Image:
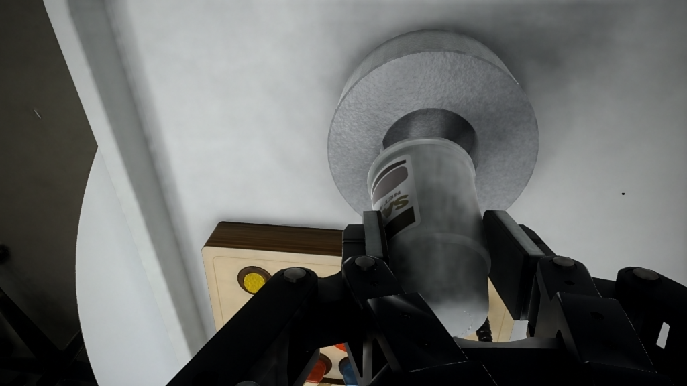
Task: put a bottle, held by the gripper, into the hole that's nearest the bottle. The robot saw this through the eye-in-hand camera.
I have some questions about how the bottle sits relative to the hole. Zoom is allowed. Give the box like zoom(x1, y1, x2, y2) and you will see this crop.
zoom(220, 20, 570, 370)
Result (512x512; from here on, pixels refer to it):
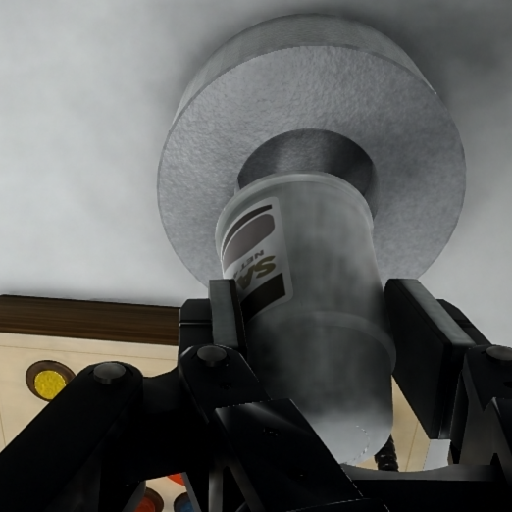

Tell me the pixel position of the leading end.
(292, 233)

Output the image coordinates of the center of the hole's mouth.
(306, 197)

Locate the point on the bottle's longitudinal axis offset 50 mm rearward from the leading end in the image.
(317, 368)

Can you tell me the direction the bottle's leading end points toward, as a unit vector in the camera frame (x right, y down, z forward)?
[0.01, -0.66, 0.75]

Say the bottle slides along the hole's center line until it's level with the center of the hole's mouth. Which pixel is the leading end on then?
(290, 194)

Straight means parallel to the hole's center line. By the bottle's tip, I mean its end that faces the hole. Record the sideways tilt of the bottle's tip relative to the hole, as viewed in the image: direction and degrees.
Left, 4°

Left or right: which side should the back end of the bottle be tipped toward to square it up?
Left

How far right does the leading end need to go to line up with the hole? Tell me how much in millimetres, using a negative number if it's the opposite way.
5.0

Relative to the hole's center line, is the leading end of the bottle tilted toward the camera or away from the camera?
Toward

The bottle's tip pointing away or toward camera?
toward

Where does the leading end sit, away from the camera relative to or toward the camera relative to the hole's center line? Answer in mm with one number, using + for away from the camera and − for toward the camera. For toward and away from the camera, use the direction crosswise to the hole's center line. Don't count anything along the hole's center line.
-1.7

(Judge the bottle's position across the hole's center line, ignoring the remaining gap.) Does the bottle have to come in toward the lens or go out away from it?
out
